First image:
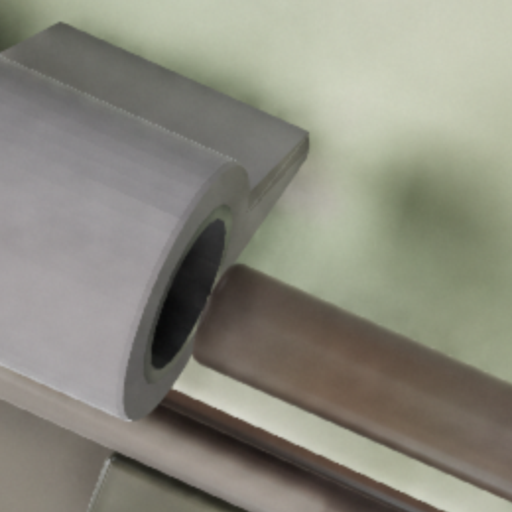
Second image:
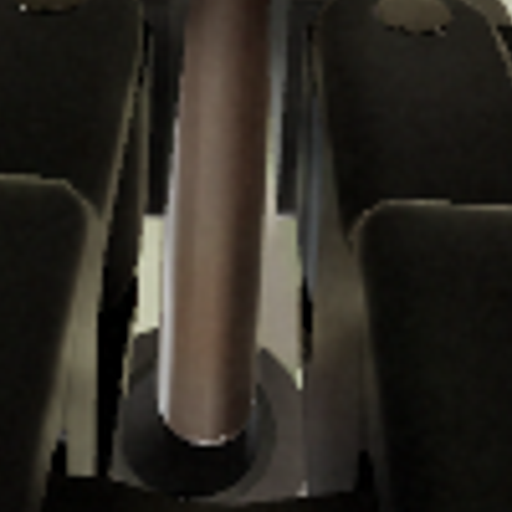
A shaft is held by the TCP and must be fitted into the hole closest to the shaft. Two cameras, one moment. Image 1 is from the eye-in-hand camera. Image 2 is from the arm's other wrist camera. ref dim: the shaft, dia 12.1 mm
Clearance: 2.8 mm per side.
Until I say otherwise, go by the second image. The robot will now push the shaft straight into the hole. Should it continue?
Yes. It's lined up and straight, so guide it straight in.

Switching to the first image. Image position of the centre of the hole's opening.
[189, 295]

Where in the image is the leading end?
[212, 309]

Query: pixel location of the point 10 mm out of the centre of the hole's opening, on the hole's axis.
[273, 332]

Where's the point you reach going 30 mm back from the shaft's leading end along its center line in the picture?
[461, 420]

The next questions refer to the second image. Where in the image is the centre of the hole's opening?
[190, 425]

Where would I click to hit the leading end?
[206, 401]

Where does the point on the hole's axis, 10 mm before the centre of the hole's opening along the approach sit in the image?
[191, 359]

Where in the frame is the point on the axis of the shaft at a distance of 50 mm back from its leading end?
[220, 38]

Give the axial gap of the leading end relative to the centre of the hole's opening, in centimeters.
0.25 cm

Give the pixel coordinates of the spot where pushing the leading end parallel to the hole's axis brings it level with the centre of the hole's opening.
[205, 417]

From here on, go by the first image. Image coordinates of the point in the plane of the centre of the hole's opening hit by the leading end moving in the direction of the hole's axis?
[191, 300]
